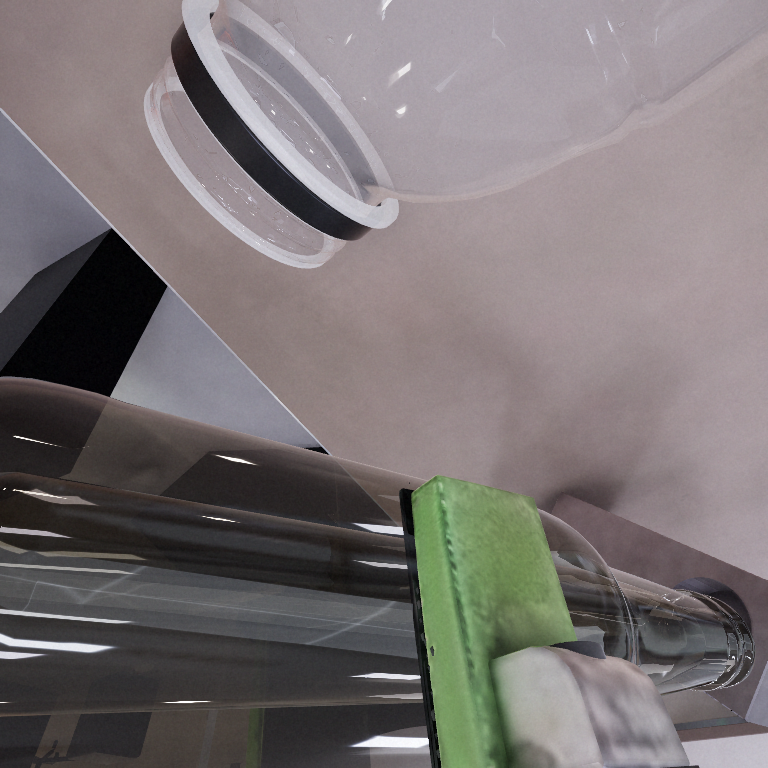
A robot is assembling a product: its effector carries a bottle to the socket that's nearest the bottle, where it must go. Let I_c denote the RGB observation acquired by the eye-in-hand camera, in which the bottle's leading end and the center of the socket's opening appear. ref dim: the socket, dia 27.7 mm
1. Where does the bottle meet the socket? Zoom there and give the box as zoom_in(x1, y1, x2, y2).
zoom_in(478, 478, 768, 768)
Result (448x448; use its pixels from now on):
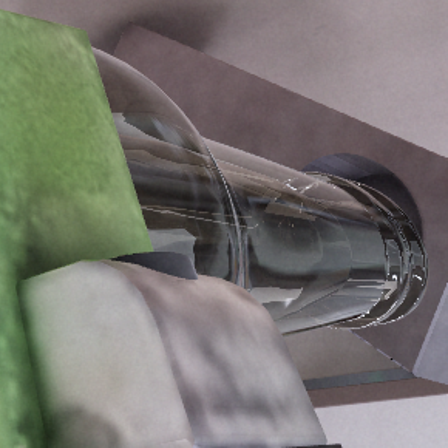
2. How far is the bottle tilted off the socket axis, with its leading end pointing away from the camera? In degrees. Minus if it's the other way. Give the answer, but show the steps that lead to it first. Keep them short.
Leading end at [358, 249]
50 mm back along its center line: [214, 237]
If it were straight, that would be at [213, 191]
The difference has a component of 12.2 px towards the camera
At about 5.74 px/mm, that's 12.2 / 5.74 = 2.1 mm
Its back end leans asin(2.1 / 50) = 2° that way, so its leading end points away from the camera
Answer: 2
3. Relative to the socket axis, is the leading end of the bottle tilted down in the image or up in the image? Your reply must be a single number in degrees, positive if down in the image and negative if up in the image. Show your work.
Leading end at [358, 249]
50 mm back along its center line: [214, 237]
If it were straight, that would be at [213, 191]
The difference has a component of 41.8 px down in the image
At about 6.06 px/mm, that's 41.8 / 6.06 = 6.9 mm
Its back end leans asin(6.9 / 50) = 8° that way, so its leading end points up in the image
Answer: -8
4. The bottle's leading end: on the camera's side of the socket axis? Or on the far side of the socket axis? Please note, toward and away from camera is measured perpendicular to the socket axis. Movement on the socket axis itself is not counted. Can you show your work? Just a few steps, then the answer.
Leading end at [358, 249], socket at [349, 219]
Gap along the axis ≈ 10.3 mm
Pushed straight in, it lands at [383, 259]
Its miss has a component of 42.9 px towards the camera
Scale that way ≈ 5.42 px/mm
Offset = 42.9 / 5.42 = 7.9 mm
Answer: camera's side
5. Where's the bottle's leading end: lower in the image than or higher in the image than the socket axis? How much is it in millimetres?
lower, 5.1 mm
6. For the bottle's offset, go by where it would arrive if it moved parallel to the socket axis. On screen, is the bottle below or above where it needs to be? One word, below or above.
below
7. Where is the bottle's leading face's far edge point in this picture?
[294, 222]
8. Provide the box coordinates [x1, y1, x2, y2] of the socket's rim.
[285, 153, 422, 290]
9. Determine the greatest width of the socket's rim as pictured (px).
148 px
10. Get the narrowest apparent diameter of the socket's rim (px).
125 px
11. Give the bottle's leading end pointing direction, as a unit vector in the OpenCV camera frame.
[0.81, 0.30, 0.50]
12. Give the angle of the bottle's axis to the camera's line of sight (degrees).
24°
